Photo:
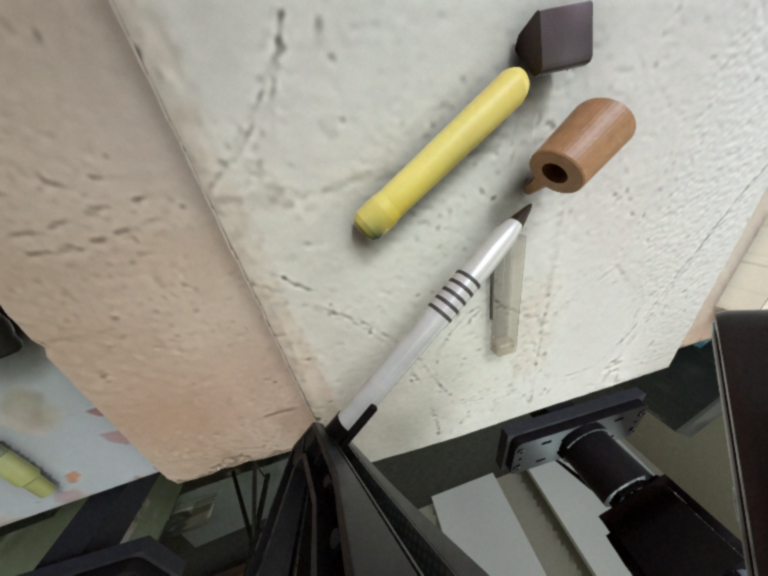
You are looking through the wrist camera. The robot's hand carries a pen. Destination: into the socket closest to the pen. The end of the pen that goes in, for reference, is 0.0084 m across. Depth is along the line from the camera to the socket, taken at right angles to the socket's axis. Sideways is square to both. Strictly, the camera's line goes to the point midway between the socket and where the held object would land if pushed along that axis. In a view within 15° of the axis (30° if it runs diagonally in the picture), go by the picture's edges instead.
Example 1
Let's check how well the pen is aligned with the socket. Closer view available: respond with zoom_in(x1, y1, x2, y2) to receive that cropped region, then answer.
zoom_in(430, 130, 570, 270)
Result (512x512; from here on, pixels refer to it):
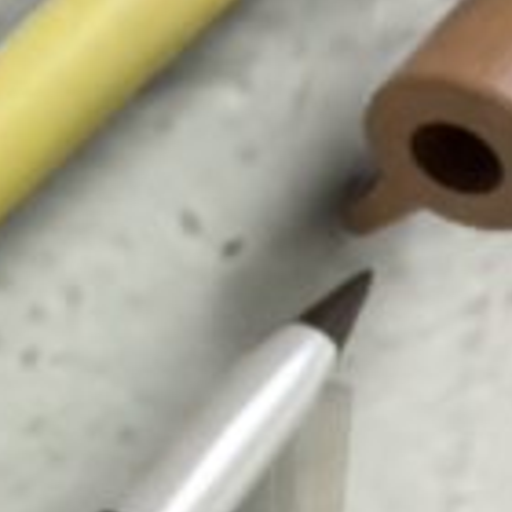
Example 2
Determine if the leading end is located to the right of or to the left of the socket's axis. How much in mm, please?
Right, 1.6 mm
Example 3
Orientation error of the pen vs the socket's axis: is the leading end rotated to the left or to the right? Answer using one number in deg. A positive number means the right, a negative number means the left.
-3
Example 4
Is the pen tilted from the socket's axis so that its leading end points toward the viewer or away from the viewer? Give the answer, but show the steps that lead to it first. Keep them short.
If it were straight, the pen would be seen about 67° from end-on
It's seen about 56° from end-on
Its rear end leans 67 - 56 = 11° toward the viewer, so its leading end points away from the viewer
So: Away
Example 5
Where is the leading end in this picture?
[370, 270]
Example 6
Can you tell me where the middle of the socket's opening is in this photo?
[454, 159]
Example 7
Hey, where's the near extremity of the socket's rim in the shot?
[477, 135]
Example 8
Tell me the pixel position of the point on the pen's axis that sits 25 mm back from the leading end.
[212, 458]
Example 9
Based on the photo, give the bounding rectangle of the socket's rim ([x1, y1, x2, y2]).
[409, 122, 503, 195]
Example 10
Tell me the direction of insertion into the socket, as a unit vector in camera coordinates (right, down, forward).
[0.65, -0.74, -0.20]
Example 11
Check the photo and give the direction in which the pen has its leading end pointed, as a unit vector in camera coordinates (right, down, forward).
[0.65, -0.76, 0.00]
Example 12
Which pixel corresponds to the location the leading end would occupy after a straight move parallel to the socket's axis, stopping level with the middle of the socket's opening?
[467, 169]
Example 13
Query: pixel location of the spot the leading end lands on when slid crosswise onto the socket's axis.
[358, 260]
